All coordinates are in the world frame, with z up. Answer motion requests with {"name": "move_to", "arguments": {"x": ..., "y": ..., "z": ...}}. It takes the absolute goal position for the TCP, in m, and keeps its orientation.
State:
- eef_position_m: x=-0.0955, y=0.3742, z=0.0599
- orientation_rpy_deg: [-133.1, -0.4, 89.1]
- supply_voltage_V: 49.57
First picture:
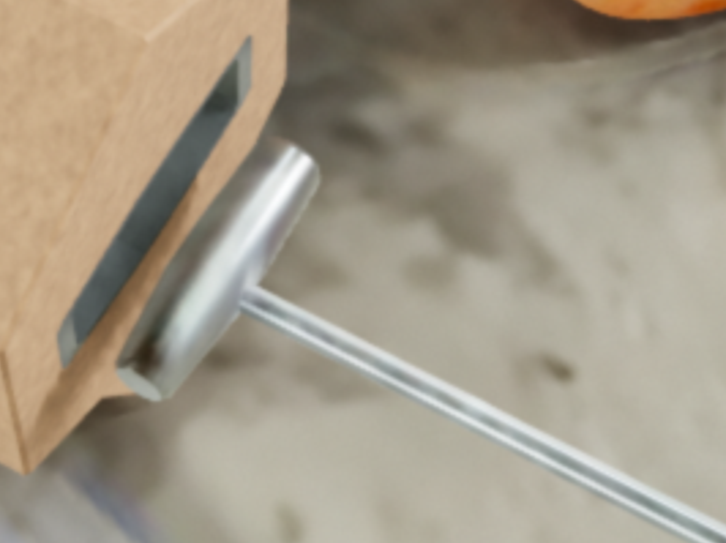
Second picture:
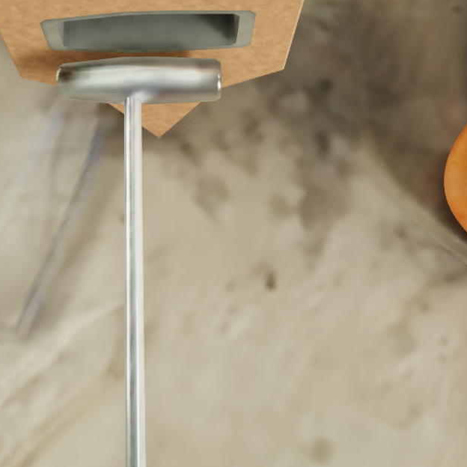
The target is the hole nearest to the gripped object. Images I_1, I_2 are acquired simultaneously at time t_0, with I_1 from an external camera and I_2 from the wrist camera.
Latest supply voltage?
49.57 V

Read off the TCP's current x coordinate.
-0.0955 m
